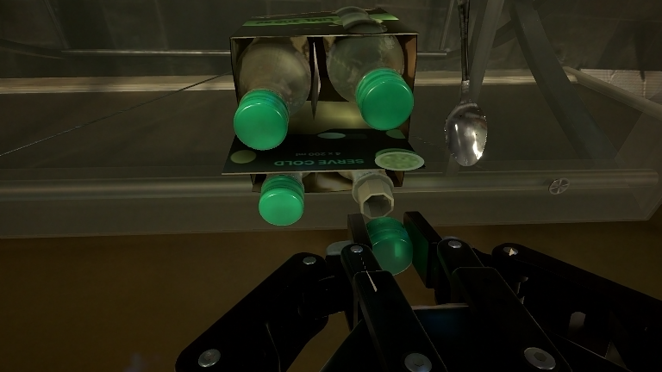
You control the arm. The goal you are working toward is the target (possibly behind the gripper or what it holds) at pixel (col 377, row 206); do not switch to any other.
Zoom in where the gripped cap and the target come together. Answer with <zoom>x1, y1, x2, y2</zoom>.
<zoom>330, 160, 450, 280</zoom>
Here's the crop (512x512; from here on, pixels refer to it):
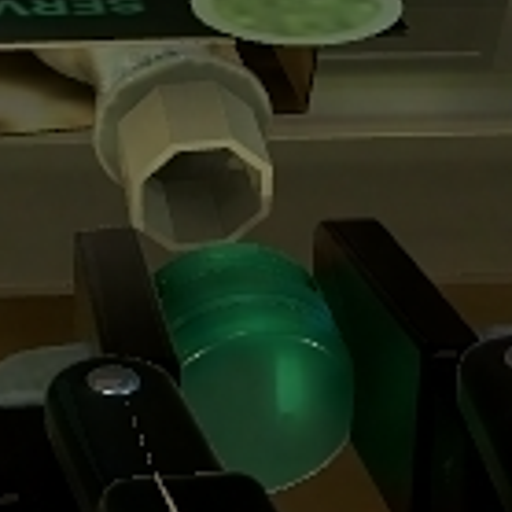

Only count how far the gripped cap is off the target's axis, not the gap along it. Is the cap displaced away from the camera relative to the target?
Yes

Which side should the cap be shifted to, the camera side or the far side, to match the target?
The camera side, 1.8 mm.

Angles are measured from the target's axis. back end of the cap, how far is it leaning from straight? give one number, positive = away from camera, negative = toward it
-7°

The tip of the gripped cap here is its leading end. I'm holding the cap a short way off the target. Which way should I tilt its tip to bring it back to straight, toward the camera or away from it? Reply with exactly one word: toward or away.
toward

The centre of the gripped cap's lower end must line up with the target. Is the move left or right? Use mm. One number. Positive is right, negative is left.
+1.6

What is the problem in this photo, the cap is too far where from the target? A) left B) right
A

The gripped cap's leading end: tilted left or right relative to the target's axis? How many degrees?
Left, 2°

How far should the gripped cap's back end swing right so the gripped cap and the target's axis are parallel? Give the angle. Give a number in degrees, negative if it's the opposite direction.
-2

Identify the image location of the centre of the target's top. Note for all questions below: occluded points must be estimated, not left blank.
(200, 197)

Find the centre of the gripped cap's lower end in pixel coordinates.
(222, 326)

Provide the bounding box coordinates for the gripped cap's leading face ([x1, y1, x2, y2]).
[120, 240, 325, 406]

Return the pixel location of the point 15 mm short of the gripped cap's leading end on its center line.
(248, 406)

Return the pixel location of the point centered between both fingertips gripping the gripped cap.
(225, 295)

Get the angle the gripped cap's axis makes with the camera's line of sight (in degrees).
39°

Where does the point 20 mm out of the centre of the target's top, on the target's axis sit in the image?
(229, 299)

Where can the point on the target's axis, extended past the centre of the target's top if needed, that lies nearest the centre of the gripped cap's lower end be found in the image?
(233, 312)

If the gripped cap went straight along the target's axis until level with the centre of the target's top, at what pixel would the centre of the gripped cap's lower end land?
(191, 210)
